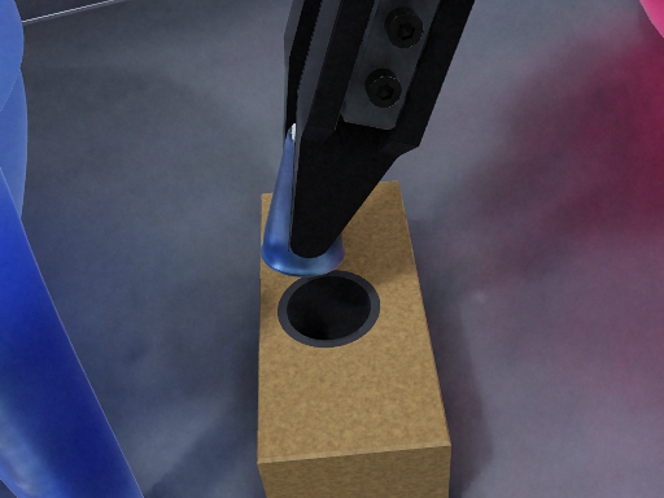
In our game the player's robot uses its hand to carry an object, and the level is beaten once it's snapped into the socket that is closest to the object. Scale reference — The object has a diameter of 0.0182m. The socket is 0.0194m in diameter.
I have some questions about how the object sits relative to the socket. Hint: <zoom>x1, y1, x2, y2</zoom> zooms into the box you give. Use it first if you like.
<zoom>140, 160, 380, 400</zoom>
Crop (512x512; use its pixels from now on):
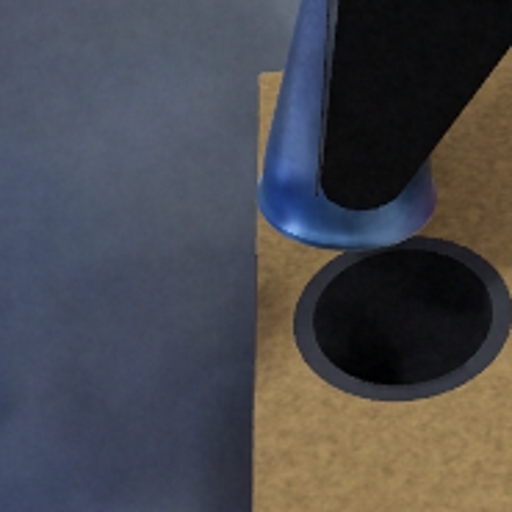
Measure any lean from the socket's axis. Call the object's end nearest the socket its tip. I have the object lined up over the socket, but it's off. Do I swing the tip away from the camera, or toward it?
Away from the camera.
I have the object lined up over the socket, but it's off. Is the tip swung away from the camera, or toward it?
Toward the camera.
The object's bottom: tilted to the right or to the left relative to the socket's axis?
left
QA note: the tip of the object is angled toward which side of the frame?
Left
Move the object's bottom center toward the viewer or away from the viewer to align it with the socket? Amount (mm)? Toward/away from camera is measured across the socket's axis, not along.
1.9 mm toward
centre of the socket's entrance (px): (402, 314)
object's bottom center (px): (346, 196)
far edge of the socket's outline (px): (393, 250)
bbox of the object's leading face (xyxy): [257, 146, 436, 251]
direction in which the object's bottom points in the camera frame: [-0.05, 0.81, 0.58]
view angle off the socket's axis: 42 degrees
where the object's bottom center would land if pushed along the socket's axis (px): (363, 307)
